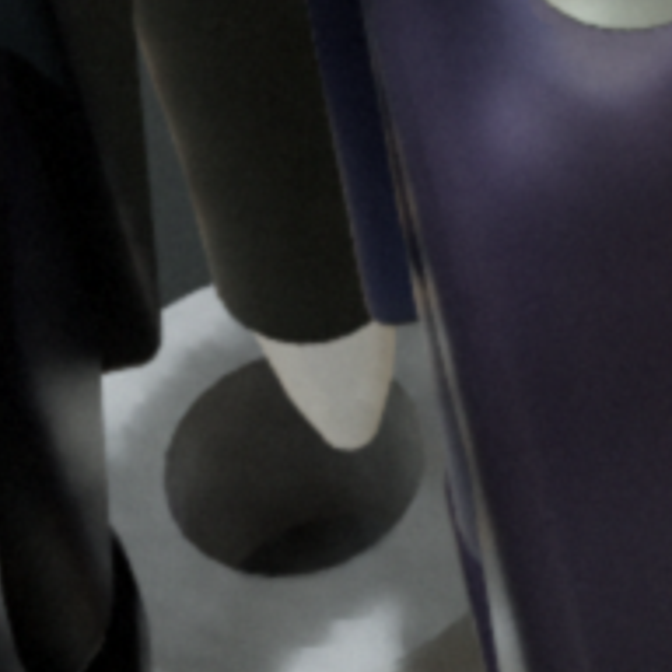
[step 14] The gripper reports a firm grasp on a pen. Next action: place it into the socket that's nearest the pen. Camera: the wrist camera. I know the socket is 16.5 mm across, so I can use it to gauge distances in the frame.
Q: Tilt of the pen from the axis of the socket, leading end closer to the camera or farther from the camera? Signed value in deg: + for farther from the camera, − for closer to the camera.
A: +5

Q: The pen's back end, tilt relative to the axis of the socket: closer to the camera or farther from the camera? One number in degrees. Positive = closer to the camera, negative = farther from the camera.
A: +5

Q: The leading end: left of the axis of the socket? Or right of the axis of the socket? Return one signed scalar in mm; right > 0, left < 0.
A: +3.8

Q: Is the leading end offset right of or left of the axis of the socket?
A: Right

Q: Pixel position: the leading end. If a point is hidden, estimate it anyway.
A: [350, 423]

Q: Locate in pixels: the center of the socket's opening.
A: [295, 458]

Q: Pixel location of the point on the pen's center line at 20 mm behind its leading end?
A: [308, 236]

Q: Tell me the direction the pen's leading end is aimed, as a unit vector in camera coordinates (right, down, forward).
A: [0.07, 0.71, 0.70]

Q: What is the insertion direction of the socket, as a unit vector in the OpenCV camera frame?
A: [0.07, 0.76, 0.64]

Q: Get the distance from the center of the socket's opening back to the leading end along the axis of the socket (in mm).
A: 3.1

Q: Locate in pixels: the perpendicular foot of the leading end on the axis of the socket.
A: [288, 429]

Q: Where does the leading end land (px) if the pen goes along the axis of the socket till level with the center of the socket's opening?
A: [355, 452]

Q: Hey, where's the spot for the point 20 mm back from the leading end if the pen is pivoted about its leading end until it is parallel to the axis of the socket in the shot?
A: [308, 212]
